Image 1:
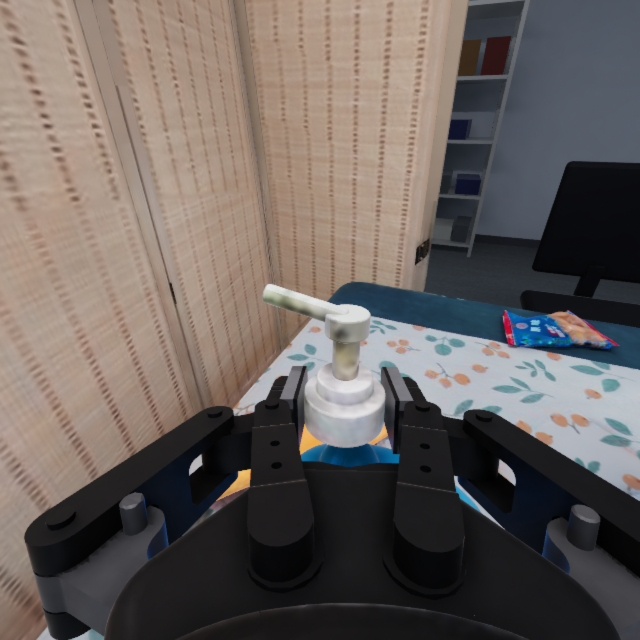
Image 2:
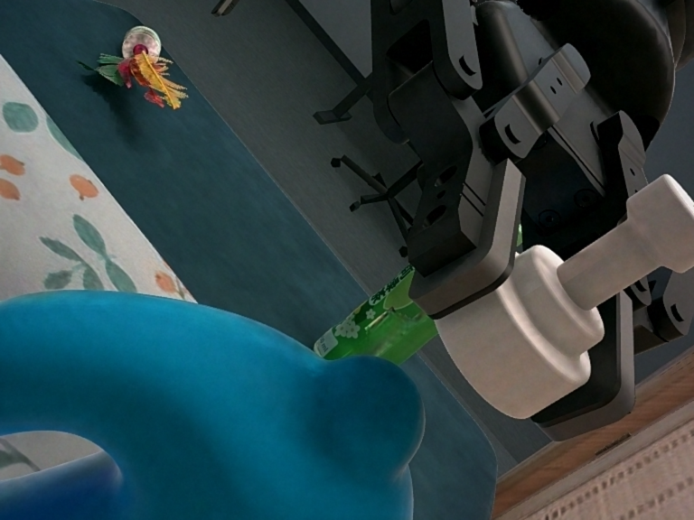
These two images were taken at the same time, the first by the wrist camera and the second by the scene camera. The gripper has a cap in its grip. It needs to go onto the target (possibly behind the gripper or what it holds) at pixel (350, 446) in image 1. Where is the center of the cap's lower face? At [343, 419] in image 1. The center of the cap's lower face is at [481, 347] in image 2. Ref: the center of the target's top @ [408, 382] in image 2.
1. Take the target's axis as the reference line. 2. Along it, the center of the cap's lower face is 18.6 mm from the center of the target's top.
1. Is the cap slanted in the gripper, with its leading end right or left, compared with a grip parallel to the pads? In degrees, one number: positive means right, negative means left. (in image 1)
-2

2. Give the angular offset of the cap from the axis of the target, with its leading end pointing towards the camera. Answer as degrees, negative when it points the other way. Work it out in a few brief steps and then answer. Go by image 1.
Leading end at [343, 419]
50 mm back along its center line: [347, 319]
If it were straight, that would be at [347, 326]
The difference has a component of 8.4 px farther from the camera
At about 1.35 px/mm, that's 8.4 / 1.35 = 6.2 mm
Its tail end leans asin(6.2 / 50) = 7° that way, so its leading end points closer to the camera
=> 7
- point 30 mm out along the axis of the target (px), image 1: [353, 401]
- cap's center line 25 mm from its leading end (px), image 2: [574, 287]
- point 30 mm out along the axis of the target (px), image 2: [510, 306]
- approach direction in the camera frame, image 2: [-0.72, 0.61, 0.33]
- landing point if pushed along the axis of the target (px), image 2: [419, 393]
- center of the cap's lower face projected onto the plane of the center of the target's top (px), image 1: [342, 446]
